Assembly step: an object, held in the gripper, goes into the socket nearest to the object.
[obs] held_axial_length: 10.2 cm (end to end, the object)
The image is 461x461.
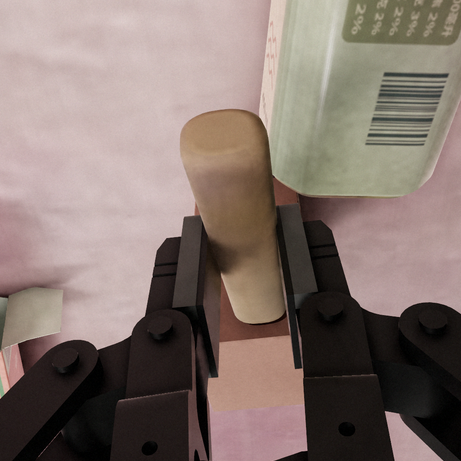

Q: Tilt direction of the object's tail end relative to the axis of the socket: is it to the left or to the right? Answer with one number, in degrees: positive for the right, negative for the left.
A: 1
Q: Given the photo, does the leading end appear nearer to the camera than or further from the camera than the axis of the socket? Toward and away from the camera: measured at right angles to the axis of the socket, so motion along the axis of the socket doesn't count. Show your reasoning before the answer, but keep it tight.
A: Leading end at (259, 305), socket at (264, 308)
Gap along the axis ≈ 16.9 mm
Pushed straight in, it lands at (267, 333)
Its miss has a component of 24.7 px nearer to the camera
Scale that way ≈ 2.33 px/mm
Offset = 24.7 / 2.33 = 10.6 mm
Final answer: nearer
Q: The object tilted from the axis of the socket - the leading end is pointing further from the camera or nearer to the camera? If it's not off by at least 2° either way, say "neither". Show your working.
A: If it were straight, the object would be seen about 36° from end-on
It's seen about 19° from end-on
Its tail end leans 36 - 19 = 17° nearer to the camera, so its leading end points further from the camera
Final answer: further
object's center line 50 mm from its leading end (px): (246, 243)
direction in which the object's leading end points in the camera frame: [0.12, 0.51, 0.85]
